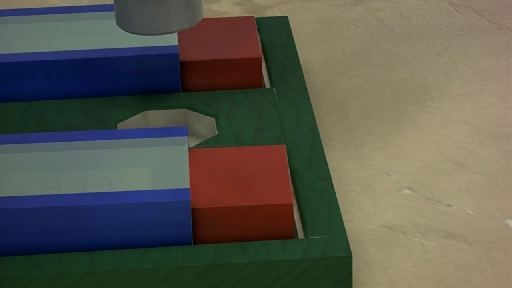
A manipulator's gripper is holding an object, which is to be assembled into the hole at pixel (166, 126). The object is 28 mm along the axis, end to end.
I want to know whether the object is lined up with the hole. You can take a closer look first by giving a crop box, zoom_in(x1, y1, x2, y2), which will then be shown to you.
zoom_in(10, 0, 260, 250)
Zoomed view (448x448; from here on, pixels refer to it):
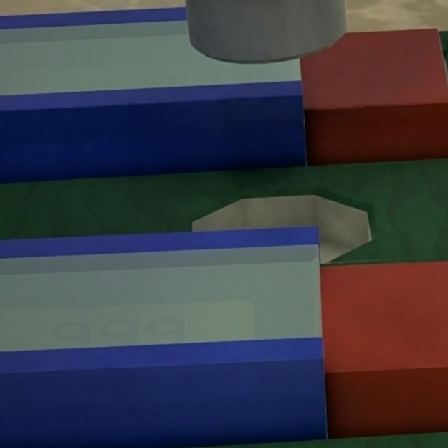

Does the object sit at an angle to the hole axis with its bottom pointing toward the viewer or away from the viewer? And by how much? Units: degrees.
toward, 1°

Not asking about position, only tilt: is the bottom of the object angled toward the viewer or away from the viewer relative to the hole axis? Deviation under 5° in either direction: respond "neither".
neither

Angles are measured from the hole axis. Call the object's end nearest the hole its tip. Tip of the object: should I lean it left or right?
Left.

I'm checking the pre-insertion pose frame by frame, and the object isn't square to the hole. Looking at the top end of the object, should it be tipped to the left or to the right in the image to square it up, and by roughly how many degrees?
To the right, about 3°

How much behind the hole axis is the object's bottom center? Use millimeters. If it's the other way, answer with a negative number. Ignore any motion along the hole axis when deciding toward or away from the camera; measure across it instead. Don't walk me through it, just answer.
+11.0

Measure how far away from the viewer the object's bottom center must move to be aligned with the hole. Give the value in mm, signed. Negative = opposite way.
-11.0

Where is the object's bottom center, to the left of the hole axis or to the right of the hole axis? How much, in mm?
left, 0.3 mm

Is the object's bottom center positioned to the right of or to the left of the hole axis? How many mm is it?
left, 0.3 mm

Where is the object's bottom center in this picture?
(269, 37)

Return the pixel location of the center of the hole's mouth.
(280, 226)

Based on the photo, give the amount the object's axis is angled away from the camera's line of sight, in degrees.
70°

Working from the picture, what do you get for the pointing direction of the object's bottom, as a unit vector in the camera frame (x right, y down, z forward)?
[0.08, 0.91, 0.41]

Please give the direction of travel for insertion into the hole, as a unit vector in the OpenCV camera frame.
[0.03, 0.91, 0.42]

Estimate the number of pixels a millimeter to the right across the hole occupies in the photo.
6.1

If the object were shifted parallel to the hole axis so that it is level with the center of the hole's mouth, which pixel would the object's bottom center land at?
(277, 200)

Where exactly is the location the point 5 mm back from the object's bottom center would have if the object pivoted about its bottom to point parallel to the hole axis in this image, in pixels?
(267, 8)

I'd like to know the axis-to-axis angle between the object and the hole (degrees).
3°

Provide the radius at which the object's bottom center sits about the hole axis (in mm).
11.0 mm
